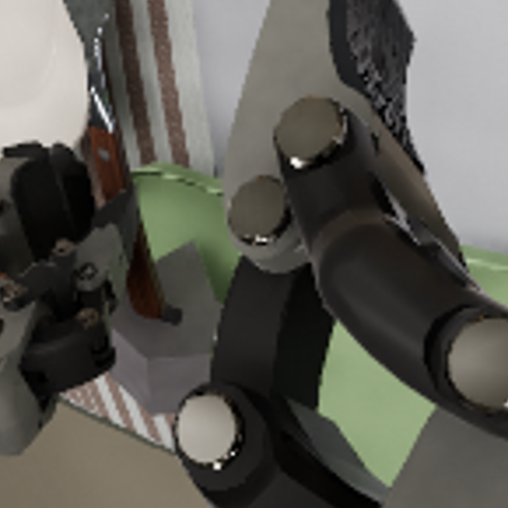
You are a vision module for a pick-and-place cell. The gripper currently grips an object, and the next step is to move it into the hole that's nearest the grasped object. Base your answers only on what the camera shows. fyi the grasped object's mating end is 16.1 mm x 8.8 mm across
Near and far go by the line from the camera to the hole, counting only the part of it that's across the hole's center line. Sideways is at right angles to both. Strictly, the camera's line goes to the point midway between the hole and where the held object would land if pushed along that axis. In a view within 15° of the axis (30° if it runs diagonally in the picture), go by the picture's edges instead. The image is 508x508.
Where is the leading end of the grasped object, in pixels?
x=151, y=313
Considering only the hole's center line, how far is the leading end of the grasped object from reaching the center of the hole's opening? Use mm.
Can't tell exactly from this far: roughly 0 to 43 mm. A closer look would settle it.
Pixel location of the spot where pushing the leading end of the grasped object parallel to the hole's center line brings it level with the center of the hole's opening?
x=151, y=319
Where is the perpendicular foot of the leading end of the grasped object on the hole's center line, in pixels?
x=164, y=306
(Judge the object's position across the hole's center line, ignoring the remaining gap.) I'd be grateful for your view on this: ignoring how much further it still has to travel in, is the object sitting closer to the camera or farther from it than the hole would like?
closer
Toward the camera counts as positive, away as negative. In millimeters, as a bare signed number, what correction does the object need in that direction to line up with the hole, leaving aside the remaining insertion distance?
-4.5
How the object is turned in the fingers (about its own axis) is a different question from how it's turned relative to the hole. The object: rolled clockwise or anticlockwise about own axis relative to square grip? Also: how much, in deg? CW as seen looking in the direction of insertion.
Can't tell exactly from this view: probably between 3.0° anticlockwise and 35.0° anticlockwise. A closer look or another angle would help.
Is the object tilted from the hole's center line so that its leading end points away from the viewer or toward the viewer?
Toward
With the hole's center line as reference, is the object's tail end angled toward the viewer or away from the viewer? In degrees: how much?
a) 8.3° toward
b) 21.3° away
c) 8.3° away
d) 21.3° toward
c
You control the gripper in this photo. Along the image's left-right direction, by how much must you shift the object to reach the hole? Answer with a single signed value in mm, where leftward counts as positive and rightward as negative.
-6.1 mm
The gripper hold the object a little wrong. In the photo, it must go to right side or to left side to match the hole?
Right side
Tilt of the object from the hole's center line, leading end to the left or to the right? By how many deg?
Right, 11.3°
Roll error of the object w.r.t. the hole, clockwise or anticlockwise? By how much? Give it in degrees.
Unclear from this view: probably between 28.0° clockwise and 3.0° anticlockwise. A closer look or another angle would help.
